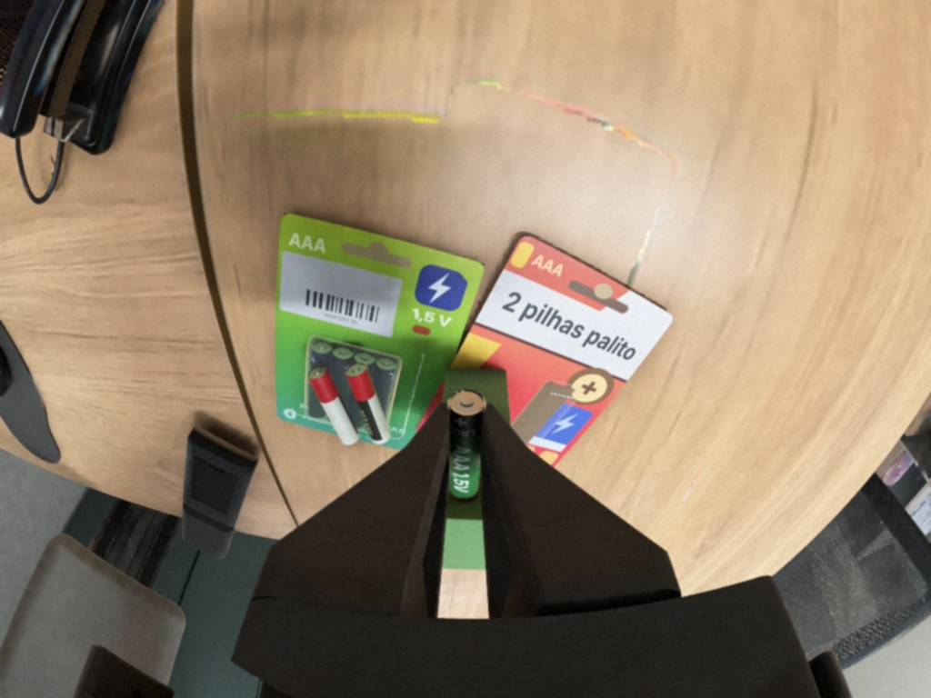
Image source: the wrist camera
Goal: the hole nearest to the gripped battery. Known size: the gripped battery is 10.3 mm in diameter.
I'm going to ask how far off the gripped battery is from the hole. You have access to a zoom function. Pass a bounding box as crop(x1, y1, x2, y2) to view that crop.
crop(390, 400, 520, 530)
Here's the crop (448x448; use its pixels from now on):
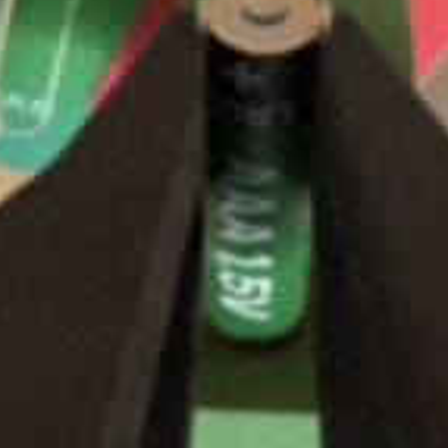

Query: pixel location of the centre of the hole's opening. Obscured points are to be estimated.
[257, 305]

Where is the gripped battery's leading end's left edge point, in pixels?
[202, 296]

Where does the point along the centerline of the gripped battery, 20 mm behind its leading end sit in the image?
[258, 185]

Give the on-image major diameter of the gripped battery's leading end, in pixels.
103

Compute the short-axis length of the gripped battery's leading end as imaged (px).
85

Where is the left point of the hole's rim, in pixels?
[195, 301]

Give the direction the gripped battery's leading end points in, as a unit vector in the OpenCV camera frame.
[-0.02, 0.77, 0.64]

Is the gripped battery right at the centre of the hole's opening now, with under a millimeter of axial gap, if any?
yes

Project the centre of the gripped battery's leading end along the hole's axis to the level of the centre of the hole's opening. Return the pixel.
[253, 302]

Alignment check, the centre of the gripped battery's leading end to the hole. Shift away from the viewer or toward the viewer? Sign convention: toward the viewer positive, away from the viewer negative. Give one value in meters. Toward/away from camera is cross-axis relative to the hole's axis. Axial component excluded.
0.0003

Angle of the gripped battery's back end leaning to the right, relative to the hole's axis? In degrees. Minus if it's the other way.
0

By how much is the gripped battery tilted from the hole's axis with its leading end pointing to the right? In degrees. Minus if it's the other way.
0

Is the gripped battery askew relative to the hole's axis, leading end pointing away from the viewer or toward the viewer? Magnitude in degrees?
5° away

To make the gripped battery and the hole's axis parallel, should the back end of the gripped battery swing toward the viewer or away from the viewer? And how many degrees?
5° away
